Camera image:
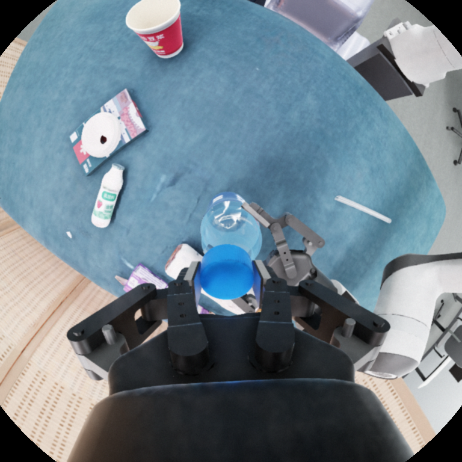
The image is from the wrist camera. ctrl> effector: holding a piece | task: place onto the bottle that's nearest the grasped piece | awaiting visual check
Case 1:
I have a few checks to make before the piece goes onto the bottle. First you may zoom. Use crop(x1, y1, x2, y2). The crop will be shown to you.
crop(180, 210, 290, 320)
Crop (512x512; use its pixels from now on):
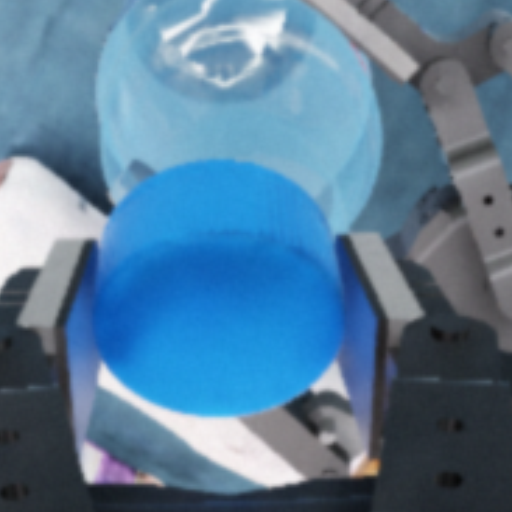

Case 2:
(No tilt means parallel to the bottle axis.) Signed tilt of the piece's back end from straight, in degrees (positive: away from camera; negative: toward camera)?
+9°

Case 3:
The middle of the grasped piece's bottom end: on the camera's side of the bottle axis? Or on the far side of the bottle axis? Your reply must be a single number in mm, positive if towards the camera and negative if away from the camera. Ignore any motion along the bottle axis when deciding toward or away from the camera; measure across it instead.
+1

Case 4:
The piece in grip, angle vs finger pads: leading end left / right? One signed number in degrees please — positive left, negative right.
0

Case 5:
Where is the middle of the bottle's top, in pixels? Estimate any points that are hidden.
(256, 242)

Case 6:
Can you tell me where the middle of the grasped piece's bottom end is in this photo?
(217, 258)

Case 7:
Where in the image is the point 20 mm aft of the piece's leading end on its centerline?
(219, 335)

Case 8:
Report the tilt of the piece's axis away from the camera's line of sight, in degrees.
38 degrees

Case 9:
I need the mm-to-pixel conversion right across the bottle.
5.6

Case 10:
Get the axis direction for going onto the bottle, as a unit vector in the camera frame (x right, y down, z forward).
[-0.05, -0.33, 0.94]

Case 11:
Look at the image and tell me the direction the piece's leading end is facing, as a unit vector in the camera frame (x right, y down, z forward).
[-0.04, -0.47, 0.88]

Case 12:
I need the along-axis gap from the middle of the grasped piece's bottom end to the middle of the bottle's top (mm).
6 mm

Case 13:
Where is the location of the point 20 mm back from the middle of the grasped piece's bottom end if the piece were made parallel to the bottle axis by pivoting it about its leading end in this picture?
(221, 320)

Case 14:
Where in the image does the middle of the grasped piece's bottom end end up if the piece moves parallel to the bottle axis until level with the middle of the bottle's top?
(215, 242)

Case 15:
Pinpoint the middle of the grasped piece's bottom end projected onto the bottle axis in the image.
(258, 257)
